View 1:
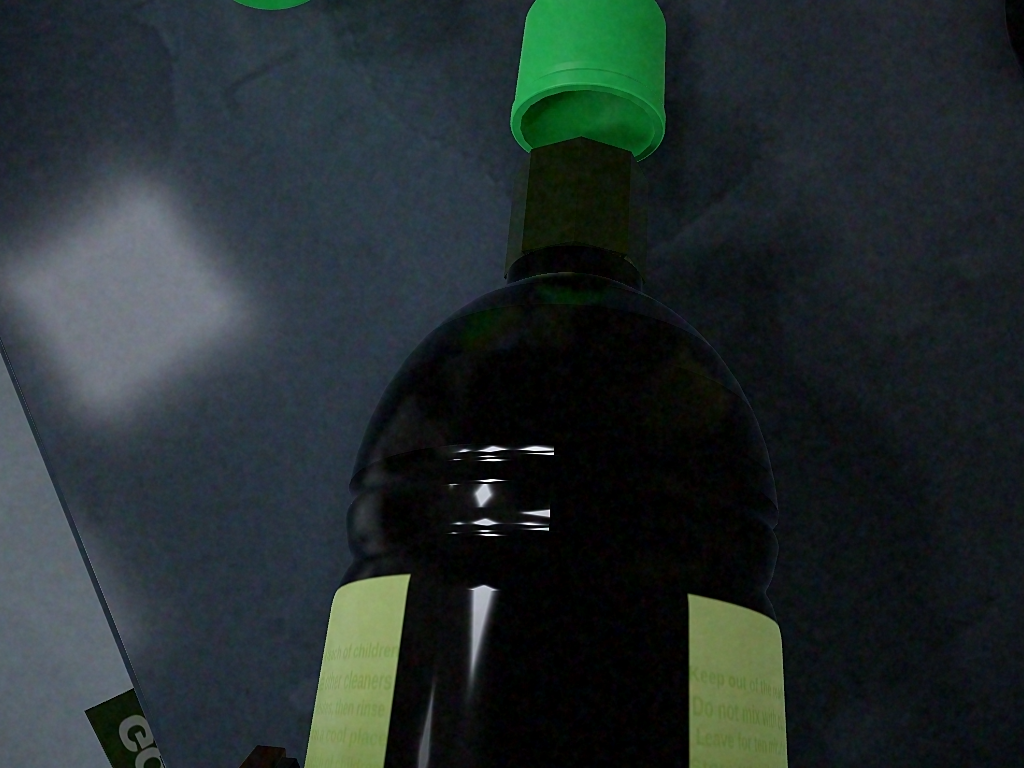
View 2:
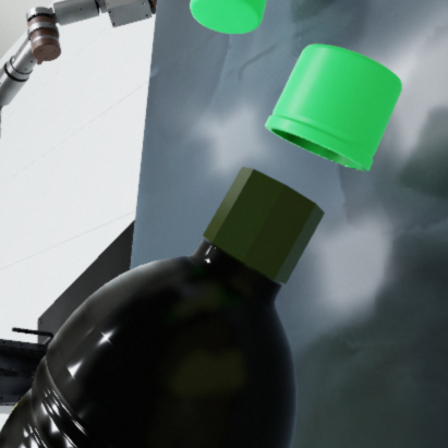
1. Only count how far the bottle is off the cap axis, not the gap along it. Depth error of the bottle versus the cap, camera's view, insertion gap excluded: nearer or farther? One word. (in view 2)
nearer
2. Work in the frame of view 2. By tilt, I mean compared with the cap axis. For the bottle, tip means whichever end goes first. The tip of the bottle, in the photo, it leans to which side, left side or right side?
right
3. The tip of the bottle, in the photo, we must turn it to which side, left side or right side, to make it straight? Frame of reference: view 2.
left
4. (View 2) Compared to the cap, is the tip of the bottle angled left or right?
Right.
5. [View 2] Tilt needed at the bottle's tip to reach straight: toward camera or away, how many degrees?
Toward, 6°
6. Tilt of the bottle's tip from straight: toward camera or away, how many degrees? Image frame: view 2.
Away, 6°
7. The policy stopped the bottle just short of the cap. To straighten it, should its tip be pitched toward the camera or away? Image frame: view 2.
Its tip should be pitched toward the camera.
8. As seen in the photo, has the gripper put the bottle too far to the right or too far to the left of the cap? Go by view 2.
It has put it too far to the left.
